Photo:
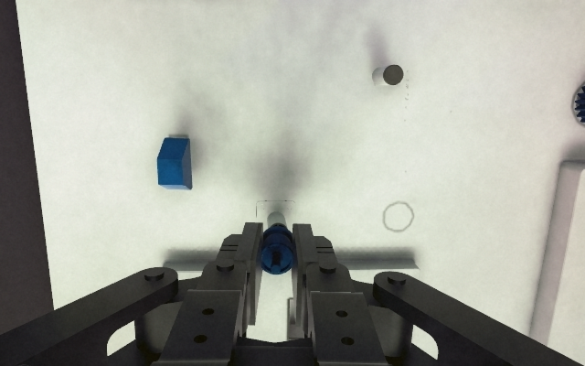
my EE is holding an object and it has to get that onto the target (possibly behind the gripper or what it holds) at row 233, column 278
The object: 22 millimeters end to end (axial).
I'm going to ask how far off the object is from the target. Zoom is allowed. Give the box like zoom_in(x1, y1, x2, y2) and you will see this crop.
zoom_in(230, 190, 330, 290)
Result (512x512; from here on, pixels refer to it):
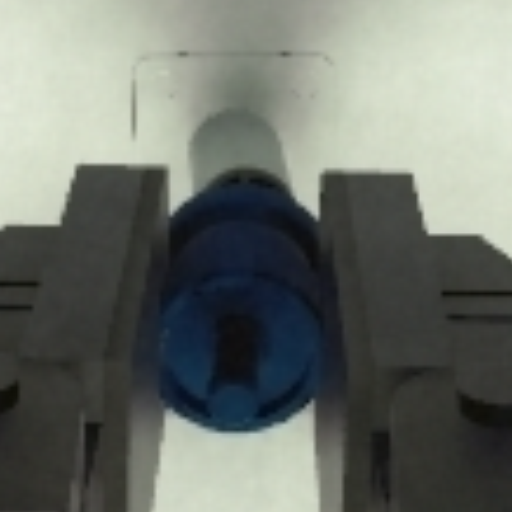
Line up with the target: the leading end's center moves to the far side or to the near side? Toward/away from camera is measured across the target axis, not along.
near side
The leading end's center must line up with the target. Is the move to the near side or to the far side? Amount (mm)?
near side, 2.6 mm
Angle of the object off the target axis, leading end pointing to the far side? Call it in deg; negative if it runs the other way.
-3.6
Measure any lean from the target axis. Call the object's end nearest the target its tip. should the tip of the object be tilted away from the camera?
yes
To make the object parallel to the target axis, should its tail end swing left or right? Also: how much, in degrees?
right, 3.6 degrees
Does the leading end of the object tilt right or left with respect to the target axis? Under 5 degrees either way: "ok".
ok
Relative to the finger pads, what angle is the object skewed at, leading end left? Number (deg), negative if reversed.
-0.3
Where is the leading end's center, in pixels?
(243, 261)
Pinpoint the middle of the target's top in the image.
(246, 222)
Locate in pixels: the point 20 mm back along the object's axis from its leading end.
(238, 386)
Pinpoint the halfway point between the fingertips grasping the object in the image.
(241, 326)
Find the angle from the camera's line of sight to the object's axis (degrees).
25.7 degrees
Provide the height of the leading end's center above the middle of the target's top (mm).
1.5 mm
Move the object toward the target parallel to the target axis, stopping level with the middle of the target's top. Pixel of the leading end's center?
(242, 254)
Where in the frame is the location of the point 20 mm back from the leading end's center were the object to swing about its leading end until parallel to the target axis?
(254, 367)
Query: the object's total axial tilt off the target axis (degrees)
5.1 degrees
